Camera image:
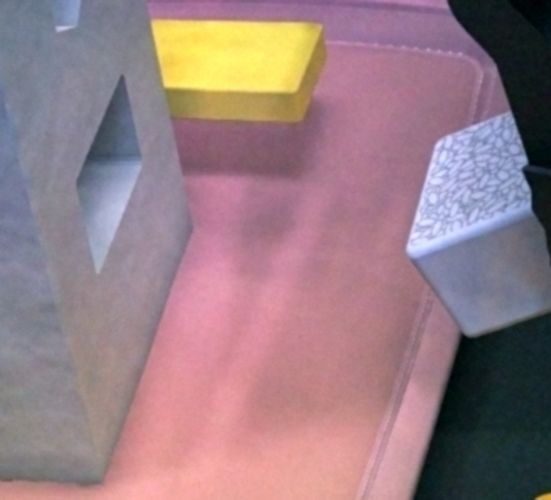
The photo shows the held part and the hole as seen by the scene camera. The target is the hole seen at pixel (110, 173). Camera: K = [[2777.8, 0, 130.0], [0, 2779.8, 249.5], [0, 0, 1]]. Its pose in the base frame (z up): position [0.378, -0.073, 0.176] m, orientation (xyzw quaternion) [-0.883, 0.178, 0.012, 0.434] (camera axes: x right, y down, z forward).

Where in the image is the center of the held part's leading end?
(447,240)

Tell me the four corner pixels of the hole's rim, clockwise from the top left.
(122,70), (143,163), (97,277), (75,183)

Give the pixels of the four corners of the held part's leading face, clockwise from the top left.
(430,141), (491,227), (464,343), (400,254)

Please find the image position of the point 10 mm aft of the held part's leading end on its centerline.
(492,223)

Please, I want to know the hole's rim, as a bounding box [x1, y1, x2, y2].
[75, 70, 143, 277]

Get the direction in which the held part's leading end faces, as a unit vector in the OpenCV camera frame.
[-0.80, 0.32, 0.52]

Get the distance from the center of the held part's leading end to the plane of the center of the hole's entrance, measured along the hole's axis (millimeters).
72.5

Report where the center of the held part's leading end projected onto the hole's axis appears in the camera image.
(463,180)

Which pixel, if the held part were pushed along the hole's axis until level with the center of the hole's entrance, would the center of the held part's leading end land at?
(86,231)

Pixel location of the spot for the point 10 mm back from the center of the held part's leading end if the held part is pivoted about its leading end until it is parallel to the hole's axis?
(499,242)

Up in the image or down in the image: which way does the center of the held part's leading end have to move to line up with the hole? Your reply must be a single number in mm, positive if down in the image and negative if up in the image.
-11.8

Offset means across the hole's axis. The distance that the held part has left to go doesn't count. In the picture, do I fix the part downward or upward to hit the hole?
Fix it upward in the picture.

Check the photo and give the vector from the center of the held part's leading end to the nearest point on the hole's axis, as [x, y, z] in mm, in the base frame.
[10.1, 15.9, -0.3]

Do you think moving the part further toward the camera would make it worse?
Yes

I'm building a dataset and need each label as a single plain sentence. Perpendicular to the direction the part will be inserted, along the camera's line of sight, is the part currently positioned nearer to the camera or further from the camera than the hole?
It is positioned nearer to the camera.

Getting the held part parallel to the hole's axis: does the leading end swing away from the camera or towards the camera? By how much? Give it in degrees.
15 deg towards

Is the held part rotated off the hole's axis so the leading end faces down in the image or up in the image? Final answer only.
Down

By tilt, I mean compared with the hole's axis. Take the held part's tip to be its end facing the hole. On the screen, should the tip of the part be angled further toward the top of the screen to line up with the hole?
Yes

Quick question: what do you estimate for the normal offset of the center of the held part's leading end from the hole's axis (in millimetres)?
18.8
